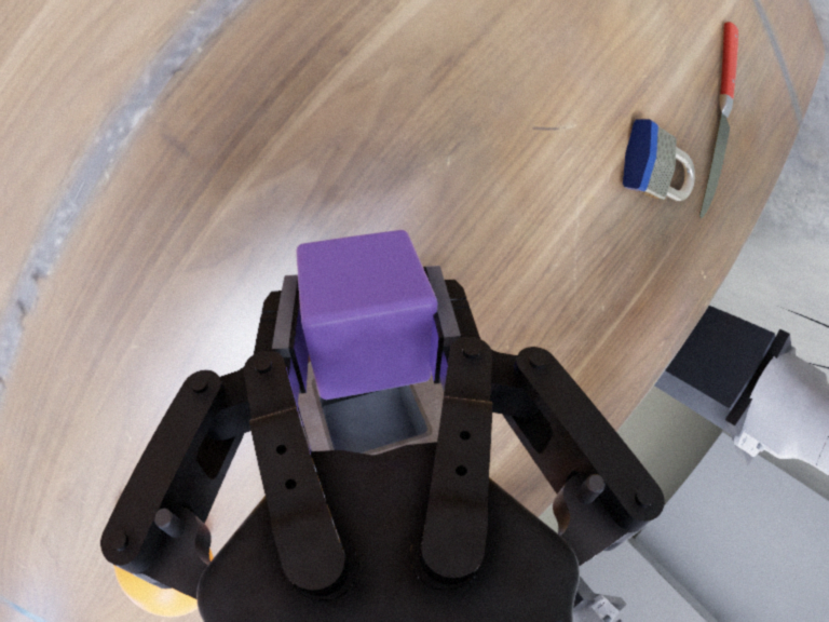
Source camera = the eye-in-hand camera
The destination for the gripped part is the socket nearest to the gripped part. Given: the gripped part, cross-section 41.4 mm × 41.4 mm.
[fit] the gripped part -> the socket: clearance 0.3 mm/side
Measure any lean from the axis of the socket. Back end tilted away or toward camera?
away
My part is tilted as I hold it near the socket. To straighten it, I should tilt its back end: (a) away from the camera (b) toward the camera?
b
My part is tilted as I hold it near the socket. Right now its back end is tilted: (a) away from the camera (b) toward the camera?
a
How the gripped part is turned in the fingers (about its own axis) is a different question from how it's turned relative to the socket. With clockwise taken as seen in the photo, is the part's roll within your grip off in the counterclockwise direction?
Yes
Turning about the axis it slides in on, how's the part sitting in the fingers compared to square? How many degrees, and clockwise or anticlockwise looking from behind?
7 degrees anticlockwise
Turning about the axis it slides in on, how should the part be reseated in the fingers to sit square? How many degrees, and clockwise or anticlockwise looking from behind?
7 degrees clockwise
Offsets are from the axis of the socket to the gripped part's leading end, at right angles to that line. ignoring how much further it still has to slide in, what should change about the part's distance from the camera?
make it closer
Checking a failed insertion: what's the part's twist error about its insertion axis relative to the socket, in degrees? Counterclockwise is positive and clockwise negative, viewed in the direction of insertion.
-6°
